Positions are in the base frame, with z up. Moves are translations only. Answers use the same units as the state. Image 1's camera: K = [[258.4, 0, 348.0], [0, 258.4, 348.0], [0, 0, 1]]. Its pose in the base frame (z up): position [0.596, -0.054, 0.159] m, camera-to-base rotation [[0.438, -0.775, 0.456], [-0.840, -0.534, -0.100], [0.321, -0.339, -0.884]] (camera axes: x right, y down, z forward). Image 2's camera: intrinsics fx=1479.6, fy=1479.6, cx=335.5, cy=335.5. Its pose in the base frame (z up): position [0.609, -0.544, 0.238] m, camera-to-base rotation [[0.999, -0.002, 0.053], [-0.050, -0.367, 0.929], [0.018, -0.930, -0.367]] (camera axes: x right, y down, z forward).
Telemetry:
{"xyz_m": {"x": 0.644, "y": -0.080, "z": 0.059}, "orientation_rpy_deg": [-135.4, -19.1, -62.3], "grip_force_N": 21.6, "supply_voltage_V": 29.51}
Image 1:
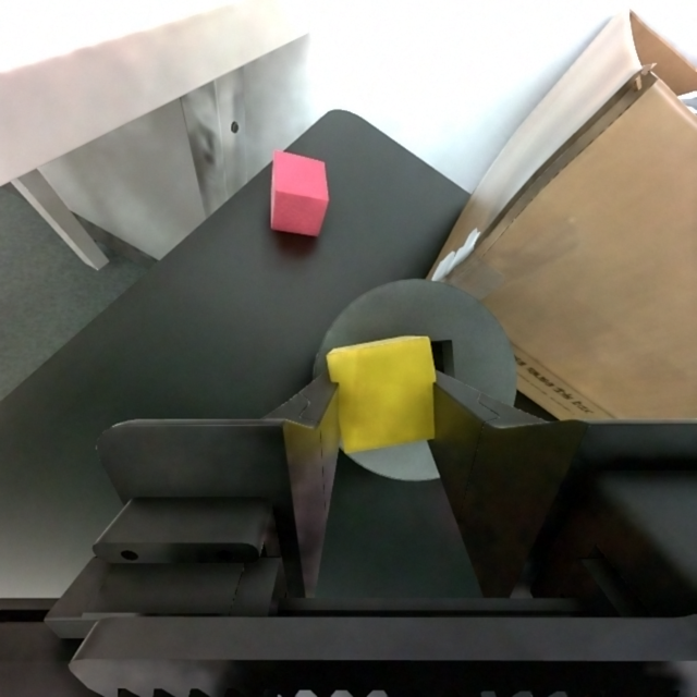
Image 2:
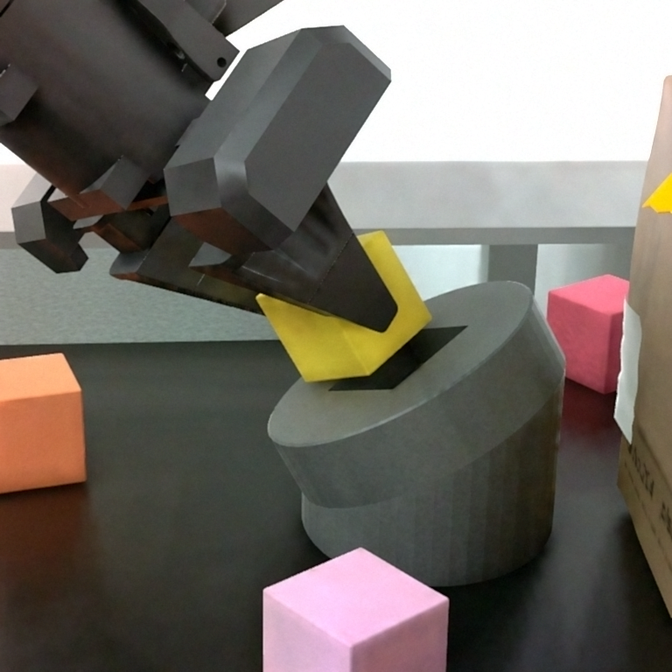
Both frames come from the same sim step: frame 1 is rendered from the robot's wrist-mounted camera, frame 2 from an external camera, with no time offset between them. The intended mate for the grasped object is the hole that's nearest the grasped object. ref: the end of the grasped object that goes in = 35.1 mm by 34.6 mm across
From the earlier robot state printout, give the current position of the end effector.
{"x": 0.644, "y": -0.080, "z": 0.059}
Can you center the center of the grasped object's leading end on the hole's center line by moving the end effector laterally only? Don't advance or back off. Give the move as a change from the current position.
{"x": 0.007, "y": -0.017, "z": 0.006}
